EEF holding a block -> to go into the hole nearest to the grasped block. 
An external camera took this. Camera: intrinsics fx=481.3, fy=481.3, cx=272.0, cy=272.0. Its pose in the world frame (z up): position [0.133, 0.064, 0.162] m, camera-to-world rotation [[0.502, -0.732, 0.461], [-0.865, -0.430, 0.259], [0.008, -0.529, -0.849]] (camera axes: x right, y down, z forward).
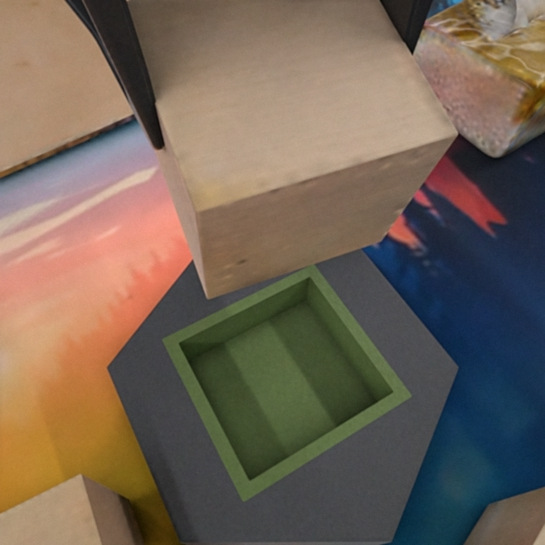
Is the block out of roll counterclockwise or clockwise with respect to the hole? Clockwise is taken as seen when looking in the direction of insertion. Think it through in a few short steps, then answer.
Across its lower end, its midline runs from [179, 220] to [346, 170]
Matched to the hole, that would run from [184, 232] to [340, 160]
So it's rolled about 9° clockwise
Answer: Clockwise
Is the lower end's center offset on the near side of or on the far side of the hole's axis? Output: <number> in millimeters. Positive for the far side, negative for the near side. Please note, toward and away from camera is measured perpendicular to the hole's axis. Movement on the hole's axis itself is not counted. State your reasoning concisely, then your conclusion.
Lower end at [266, 194], hole at [283, 366]
Gap along the axis ≈ 51.1 mm
Pushed straight in, it lands at [266, 274]
Its miss has a component of 91.4 px to the far side
Scale that way ≈ 2.23 px/mm
Offset = 91.4 / 2.23 = 41.0 mm
Answer: 41.0
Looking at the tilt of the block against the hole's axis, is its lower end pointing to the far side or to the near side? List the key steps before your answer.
Lower end at [266, 194]
50 mm back along its center line: [281, 90]
If it were straight, that would be at [265, 60]
The difference has a component of 25.3 px to the near side
At about 2.6 px/mm, that's 25.3 / 2.6 = 9.7 mm
Its top leans asin(9.7 / 50) = 11° that way, so its lower end points to the far side
Answer: Far side
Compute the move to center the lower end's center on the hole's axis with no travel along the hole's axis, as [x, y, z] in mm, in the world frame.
[-32.3, -26.4, 0.0]
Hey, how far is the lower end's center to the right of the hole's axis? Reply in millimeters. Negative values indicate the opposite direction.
-7.7
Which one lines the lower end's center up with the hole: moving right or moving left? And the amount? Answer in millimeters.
Right, 7.7 mm
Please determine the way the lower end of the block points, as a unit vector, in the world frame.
[0.13, 0.17, -0.98]
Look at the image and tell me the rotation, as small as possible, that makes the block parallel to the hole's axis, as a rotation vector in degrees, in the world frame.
[-10, 8, 0]
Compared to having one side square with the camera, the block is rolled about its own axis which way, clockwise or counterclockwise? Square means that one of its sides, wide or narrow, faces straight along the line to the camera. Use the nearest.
Counterclockwise
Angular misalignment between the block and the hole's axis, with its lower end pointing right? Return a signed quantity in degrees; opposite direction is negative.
-5
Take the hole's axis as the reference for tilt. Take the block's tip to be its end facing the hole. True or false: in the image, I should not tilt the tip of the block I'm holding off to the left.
True
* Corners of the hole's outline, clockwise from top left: [177, 343], [309, 276], [394, 392], [249, 481]
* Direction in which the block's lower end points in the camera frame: [-0.09, 0.35, 0.93]
